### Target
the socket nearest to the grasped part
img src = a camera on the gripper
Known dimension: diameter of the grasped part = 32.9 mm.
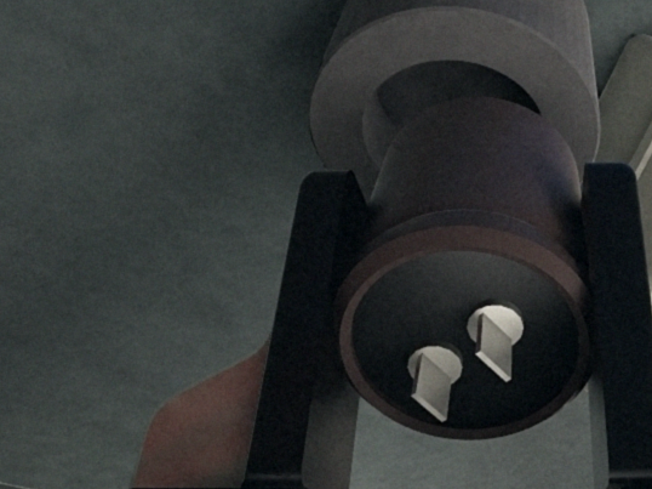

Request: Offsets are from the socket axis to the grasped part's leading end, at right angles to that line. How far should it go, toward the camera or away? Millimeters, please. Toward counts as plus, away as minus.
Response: -3.4 mm

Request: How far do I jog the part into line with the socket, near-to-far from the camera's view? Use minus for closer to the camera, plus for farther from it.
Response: +3.4 mm

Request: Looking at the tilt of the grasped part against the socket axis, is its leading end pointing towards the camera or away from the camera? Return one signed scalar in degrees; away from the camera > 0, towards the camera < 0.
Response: 12.9
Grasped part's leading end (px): (480, 182)
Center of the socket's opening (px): (453, 136)
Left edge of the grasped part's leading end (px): (383, 171)
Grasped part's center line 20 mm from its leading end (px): (473, 253)
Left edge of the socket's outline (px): (362, 126)
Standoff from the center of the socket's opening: 15.3 mm
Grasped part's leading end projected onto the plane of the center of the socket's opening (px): (485, 125)
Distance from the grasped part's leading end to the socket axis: 6.6 mm
